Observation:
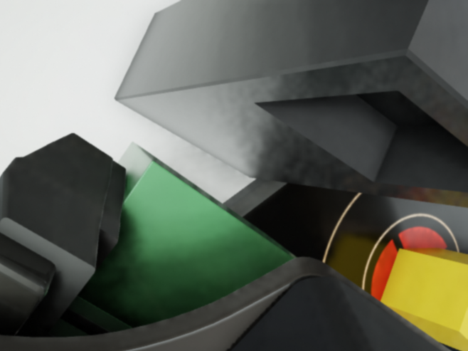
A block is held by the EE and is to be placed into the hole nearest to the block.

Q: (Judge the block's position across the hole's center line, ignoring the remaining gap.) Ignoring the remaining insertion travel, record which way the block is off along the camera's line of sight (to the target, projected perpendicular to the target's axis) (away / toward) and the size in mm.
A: Toward, 7 mm
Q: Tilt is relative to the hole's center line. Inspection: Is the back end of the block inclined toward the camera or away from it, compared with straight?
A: The back end is inclined 6.0° away from the camera.
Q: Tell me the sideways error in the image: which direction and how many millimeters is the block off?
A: Left, 24 mm
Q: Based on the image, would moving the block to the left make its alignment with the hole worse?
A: Yes
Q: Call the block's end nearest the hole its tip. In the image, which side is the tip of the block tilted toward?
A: Right
